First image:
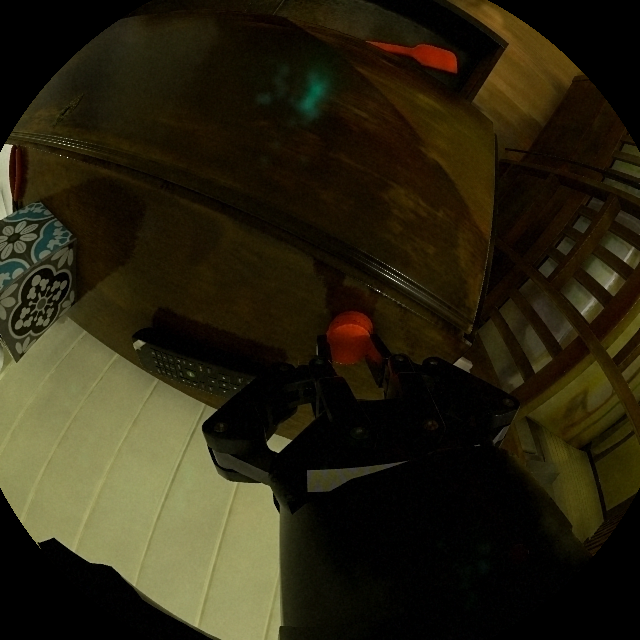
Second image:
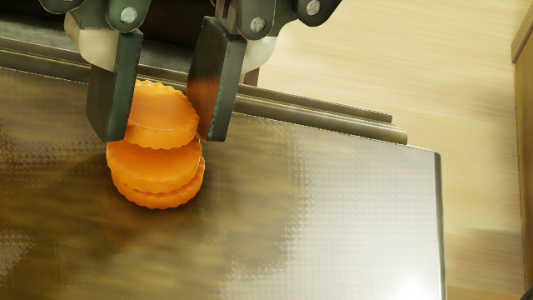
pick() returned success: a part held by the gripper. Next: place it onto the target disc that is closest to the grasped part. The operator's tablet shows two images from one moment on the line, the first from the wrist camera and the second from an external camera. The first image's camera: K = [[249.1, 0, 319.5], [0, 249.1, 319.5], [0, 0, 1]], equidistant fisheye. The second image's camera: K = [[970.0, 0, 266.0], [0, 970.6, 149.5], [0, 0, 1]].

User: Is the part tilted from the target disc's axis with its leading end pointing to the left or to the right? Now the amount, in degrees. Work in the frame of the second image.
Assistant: Left, 5°

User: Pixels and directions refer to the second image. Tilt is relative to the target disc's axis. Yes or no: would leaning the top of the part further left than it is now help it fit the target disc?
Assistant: yes

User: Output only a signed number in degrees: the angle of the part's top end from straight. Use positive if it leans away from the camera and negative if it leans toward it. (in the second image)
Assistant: 15

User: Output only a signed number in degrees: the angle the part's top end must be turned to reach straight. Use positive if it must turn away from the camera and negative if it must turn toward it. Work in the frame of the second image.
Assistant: -15

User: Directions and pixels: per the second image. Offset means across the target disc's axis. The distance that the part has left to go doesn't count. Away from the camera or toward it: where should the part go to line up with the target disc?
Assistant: Toward it

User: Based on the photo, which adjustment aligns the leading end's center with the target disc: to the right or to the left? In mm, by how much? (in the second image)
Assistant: Right, 3 mm

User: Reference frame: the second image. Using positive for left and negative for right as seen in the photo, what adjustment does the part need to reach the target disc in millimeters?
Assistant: -3 mm
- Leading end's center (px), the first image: (347, 340)
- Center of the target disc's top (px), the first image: (349, 337)
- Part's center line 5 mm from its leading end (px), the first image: (348, 344)
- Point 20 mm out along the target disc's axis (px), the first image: (348, 357)
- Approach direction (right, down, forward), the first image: [0.13, -0.60, 0.79]
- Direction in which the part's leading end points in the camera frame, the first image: [-0.05, -0.43, 0.90]
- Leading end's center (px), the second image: (149, 122)
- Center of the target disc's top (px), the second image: (154, 144)
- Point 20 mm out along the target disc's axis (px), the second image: (160, 103)
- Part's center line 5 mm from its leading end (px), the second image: (152, 110)
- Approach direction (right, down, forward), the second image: [-0.18, 0.66, 0.73]
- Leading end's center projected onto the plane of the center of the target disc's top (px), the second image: (147, 137)
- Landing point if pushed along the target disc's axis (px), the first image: (347, 333)

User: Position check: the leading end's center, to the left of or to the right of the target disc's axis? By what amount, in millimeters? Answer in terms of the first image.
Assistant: Left, 2 mm
